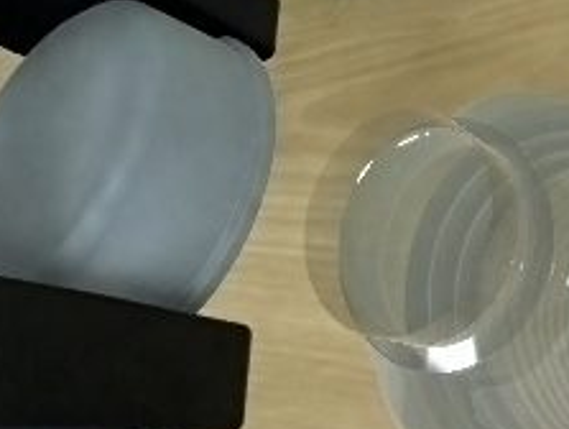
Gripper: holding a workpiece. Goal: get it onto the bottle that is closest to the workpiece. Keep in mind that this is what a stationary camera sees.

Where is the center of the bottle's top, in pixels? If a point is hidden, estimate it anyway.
(422,226)
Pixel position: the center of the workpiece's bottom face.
(161,180)
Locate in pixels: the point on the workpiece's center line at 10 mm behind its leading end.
(61,149)
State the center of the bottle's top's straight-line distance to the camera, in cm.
8.4 cm
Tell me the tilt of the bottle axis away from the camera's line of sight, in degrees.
31.7
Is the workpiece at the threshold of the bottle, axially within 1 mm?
No
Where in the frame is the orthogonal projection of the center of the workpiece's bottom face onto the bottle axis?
(251,153)
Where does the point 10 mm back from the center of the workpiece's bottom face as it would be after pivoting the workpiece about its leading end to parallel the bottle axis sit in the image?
(66,149)
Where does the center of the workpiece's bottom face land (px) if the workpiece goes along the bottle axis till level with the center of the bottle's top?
(349,243)
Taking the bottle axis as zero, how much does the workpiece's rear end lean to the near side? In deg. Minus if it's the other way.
-3.6
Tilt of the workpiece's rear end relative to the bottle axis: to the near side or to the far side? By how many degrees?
3.6 degrees to the far side
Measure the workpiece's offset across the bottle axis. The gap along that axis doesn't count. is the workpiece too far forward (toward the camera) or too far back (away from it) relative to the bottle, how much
too far back, 9.8 mm
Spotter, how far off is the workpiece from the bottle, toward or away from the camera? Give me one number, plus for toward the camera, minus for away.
-9.8 mm
